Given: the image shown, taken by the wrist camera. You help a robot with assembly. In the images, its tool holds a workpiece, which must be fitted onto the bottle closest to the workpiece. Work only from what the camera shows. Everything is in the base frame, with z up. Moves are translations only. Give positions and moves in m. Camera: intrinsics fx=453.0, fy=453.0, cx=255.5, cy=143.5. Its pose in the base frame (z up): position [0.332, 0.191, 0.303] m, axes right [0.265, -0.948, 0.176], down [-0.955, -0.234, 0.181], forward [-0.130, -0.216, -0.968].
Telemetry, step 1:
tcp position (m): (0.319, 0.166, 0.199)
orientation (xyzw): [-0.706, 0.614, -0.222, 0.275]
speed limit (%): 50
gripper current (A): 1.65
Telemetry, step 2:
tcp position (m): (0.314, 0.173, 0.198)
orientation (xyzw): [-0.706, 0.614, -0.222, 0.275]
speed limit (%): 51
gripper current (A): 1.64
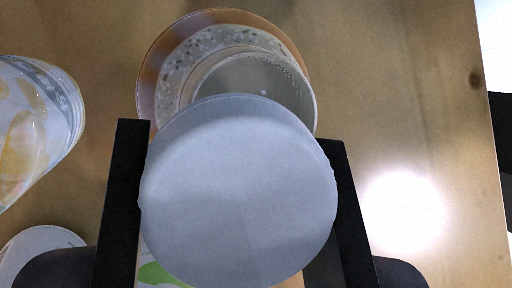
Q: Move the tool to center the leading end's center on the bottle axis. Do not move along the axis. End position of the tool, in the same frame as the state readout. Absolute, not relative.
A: (0.327, 0.170, 0.198)

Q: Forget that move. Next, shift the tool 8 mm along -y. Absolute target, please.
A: (0.314, 0.165, 0.198)

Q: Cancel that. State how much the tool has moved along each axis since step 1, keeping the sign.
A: (-0.005, 0.007, -0.001)

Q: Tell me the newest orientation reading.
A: [-0.706, 0.614, -0.222, 0.275]
